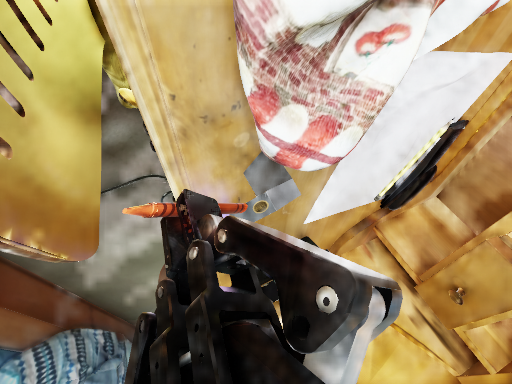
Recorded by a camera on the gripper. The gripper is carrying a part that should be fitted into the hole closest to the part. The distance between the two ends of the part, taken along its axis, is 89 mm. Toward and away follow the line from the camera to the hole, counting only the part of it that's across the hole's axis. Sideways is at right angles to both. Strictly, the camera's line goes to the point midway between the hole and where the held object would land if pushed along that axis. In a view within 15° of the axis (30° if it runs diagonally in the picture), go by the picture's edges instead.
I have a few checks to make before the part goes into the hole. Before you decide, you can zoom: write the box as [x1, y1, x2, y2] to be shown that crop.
[190, 160, 290, 260]
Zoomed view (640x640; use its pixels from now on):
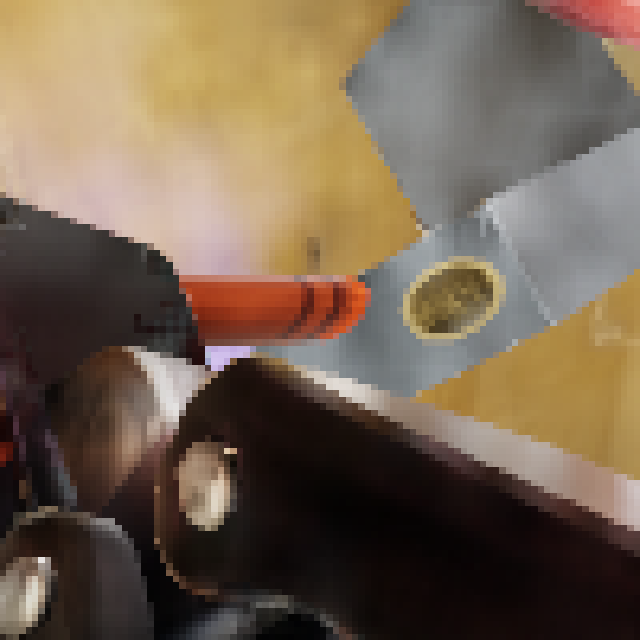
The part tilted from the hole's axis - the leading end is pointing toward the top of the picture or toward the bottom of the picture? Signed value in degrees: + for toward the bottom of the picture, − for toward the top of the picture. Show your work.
Leading end at [331, 309]
20 mm back along its center line: [216, 312]
If it were straight, that would be at [223, 365]
The difference has a component of 50.4 px toward the top of the picture
At about 9.69 px/mm, that's 50.4 / 9.69 = 5.2 mm
Its rear end leans asin(5.2 / 20) = 15° that way, so its leading end points toward the bottom of the picture
Final answer: 15
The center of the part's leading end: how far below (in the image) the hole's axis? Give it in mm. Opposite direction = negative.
-5.7
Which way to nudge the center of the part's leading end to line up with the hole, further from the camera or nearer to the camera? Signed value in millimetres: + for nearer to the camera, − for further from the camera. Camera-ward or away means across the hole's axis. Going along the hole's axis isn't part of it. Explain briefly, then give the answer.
Leading end at [331, 309], hole at [451, 300]
Gap along the axis ≈ 15.1 mm
Pushed straight in, it lands at [402, 272]
Its miss has a component of 29.9 px further from the camera
Scale that way ≈ 6.84 px/mm
Offset = 29.9 / 6.84 = 4.4 mm
Final answer: 4.4
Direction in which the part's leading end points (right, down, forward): [0.55, 0.04, 0.83]
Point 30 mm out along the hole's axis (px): [307, 382]
